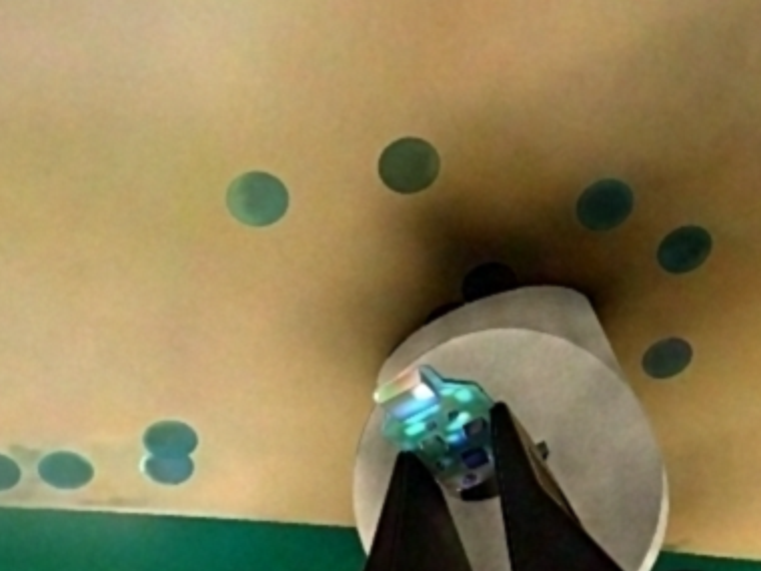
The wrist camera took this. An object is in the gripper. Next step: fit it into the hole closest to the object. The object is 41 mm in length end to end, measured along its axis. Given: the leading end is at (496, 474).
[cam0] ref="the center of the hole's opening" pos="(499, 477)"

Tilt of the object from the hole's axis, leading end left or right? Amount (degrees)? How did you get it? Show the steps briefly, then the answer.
Leading end at (496, 474)
30 mm back along its center line: (426, 407)
If it were straight, that would be at (461, 452)
The difference has a component of 38.8 px left
At about 5.31 px/mm, that's 38.8 / 5.31 = 7.3 mm
Its rear end leans asin(7.3 / 30) = 14° that way, so its leading end points right
=> 14° right
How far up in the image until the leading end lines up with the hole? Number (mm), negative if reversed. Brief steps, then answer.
Leading end at (496, 474), hole at (499, 477)
Gap along the axis ≈ 19.9 mm
Pushed straight in, it lands at (514, 485)
Its miss has a component of 8.6 px down in the image
Scale that way ≈ 4.43 px/mm
Offset = 8.6 / 4.43 = 1.9 mm
=> 1.9
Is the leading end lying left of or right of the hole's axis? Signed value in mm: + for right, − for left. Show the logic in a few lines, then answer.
Leading end at (496, 474), hole at (499, 477)
Gap along the axis ≈ 19.9 mm
Pushed straight in, it lands at (514, 485)
Its miss has a component of 14.3 px right
Scale that way ≈ 4.32 px/mm
Offset = 14.3 / 4.32 = 3.3 mm
=> 3.3
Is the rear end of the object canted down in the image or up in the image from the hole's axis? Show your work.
Leading end at (496, 474)
30 mm back along its center line: (426, 407)
If it were straight, that would be at (461, 452)
The difference has a component of 50.0 px up in the image
At about 5.45 px/mm, that's 50.0 / 5.45 = 9.2 mm
Its rear end leans asin(9.2 / 30) = 18° that way, so its leading end points down in the image
=> up
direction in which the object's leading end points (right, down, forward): [0.49, 0.54, 0.69]
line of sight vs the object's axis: 36°
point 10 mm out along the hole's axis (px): (490, 471)
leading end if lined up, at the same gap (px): (480, 465)
